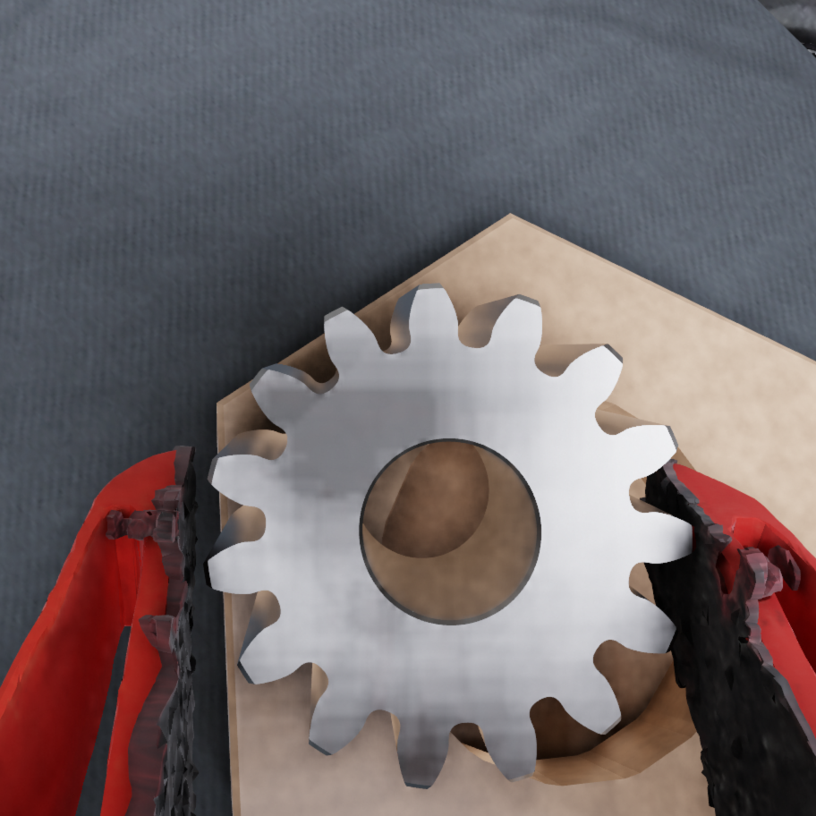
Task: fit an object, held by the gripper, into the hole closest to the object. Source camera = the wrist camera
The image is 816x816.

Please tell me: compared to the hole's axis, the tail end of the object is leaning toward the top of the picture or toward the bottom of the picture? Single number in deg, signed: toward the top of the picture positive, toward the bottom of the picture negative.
-12

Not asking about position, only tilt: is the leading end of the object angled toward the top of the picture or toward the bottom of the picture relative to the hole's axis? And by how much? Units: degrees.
12° up

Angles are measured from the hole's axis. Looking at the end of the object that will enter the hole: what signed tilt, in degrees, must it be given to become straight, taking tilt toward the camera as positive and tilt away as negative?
8°

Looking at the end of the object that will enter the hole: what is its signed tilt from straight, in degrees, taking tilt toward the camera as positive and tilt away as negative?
-8°

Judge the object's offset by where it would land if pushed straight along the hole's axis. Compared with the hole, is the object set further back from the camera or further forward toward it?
Further forward

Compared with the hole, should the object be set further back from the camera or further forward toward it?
Further back

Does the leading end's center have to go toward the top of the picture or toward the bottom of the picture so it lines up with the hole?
down
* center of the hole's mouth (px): (564, 576)
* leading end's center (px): (421, 488)
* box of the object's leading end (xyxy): [232, 297, 610, 684]
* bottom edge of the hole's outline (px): (611, 782)
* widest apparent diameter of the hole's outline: 400 px
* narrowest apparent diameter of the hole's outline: 354 px
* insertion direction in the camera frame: [-0.11, 0.32, 0.94]
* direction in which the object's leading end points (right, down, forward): [-0.01, 0.11, 0.99]
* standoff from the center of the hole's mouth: 6 mm
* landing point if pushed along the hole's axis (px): (411, 492)
